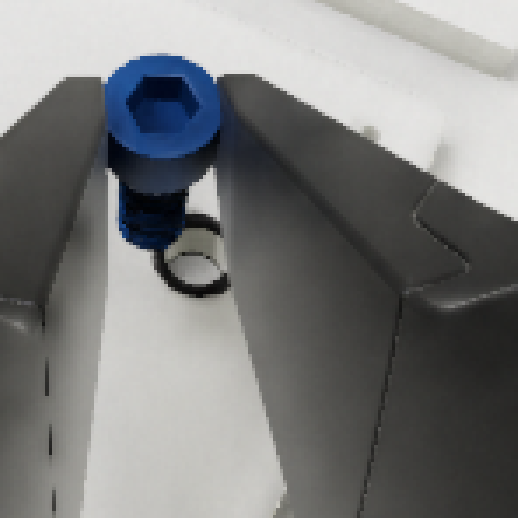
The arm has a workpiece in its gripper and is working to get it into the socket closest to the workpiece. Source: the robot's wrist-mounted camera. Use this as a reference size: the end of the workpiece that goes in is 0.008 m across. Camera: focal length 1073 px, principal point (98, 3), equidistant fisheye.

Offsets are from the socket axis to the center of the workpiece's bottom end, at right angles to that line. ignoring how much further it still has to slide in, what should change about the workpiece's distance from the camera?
make it farther
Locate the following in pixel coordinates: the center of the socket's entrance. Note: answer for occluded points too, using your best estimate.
(198, 254)
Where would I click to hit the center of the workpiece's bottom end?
(150, 222)
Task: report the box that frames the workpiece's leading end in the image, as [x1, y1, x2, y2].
[117, 193, 183, 253]
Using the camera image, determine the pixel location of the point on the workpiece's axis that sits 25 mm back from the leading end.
(161, 118)
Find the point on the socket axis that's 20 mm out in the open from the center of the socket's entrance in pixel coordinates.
(212, 186)
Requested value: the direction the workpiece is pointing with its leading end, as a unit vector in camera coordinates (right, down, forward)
[0.00, 0.60, 0.80]
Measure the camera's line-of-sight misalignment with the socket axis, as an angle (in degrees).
25°
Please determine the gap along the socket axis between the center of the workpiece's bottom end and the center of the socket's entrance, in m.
0.015 m
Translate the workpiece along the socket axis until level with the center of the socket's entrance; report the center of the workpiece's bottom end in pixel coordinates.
(145, 270)
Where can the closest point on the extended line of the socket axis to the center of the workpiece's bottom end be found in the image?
(208, 205)
